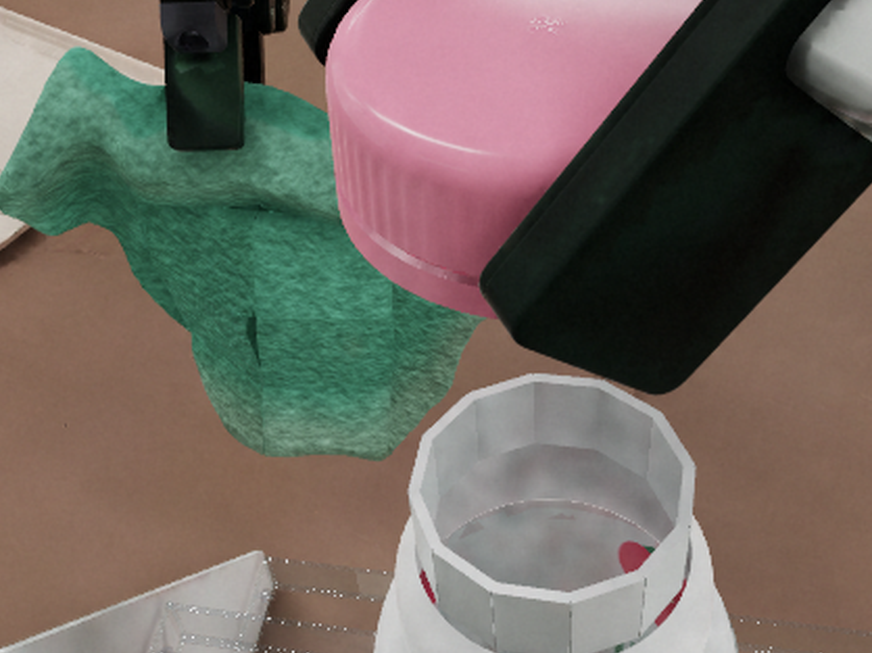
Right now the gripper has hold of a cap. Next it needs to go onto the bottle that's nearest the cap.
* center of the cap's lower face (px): (541, 178)
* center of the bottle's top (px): (550, 479)
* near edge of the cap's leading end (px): (542, 322)
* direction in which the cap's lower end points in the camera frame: [0.09, 0.68, 0.73]
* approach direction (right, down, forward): [0.13, 0.66, 0.74]
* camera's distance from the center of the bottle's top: 14.8 cm
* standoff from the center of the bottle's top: 42.5 mm
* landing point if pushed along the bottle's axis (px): (544, 445)
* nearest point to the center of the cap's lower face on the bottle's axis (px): (549, 212)
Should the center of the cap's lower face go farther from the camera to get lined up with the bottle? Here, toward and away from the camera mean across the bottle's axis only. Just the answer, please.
no
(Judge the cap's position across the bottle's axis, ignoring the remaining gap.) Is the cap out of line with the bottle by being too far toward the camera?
No
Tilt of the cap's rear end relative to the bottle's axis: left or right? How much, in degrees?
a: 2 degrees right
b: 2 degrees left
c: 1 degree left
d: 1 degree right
a
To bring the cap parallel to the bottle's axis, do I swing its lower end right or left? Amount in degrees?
right, 2 degrees
